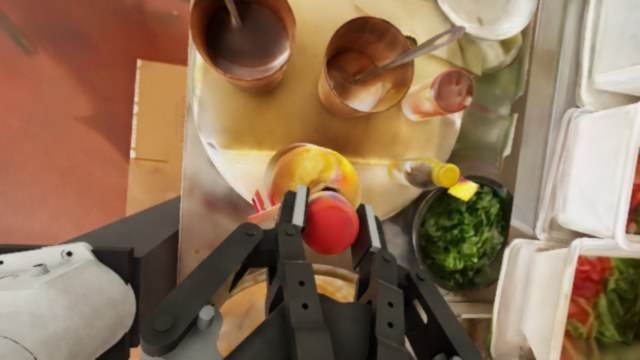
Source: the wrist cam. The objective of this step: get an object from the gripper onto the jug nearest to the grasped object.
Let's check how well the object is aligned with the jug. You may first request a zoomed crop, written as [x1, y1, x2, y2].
[260, 170, 360, 270]
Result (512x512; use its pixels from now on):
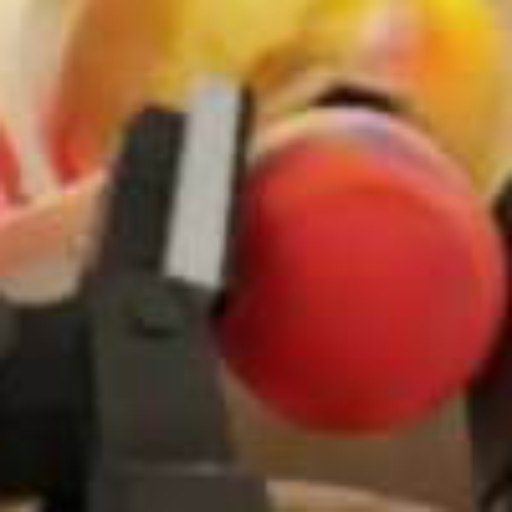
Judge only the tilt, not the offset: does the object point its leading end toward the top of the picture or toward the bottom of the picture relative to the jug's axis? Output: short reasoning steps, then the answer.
Leading end at [334, 238]
20 mm back along its center line: [360, 295]
If it were straight, that would be at [366, 275]
The difference has a component of 20.2 px toward the bottom of the picture
At about 8.5 px/mm, that's 20.2 / 8.5 = 2.4 mm
Its back end leans asin(2.4 / 20) = 7° that way, so its leading end points toward the top of the picture
Final answer: up
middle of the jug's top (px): [354, 172]
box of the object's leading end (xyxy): [196, 105, 468, 367]
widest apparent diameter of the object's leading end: 276 px
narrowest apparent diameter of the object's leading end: 258 px
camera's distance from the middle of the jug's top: 22.0 cm
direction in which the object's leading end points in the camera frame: [-0.13, -0.20, 0.97]
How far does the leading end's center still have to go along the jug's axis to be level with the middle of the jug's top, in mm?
Hard to tell from nearly end-on: about 19 to 42 mm. A look from the side would help.
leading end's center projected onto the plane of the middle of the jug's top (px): [291, 190]
